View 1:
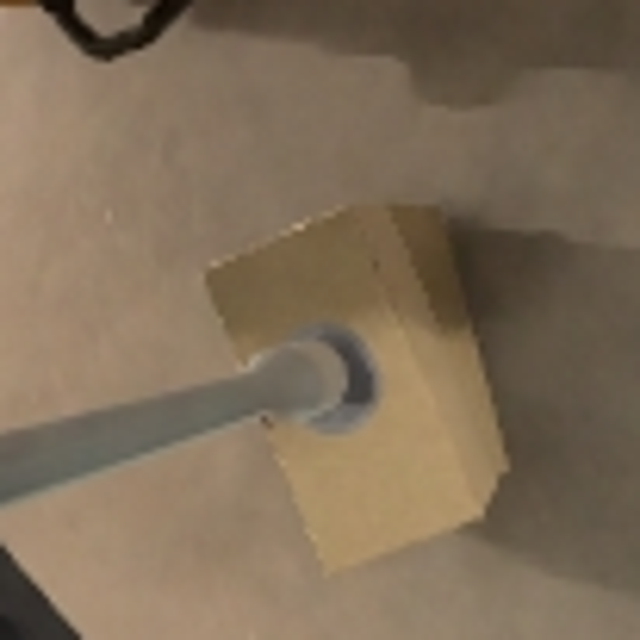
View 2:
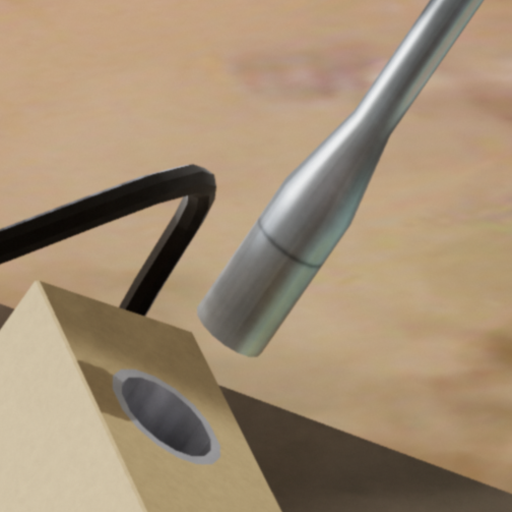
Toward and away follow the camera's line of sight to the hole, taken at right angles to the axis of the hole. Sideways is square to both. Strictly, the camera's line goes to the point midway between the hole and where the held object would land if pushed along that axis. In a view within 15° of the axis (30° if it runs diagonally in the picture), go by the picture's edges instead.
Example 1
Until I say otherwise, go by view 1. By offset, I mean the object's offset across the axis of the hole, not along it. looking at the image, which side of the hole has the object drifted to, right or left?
right
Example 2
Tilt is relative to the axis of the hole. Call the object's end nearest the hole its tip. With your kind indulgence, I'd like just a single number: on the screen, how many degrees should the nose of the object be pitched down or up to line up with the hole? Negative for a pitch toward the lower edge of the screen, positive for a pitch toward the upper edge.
+4°
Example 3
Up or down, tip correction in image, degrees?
Up 4°
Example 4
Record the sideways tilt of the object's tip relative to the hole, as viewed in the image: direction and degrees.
Right, 2°
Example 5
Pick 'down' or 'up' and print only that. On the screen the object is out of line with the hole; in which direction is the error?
up
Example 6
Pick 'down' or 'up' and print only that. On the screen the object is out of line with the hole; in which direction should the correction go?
down
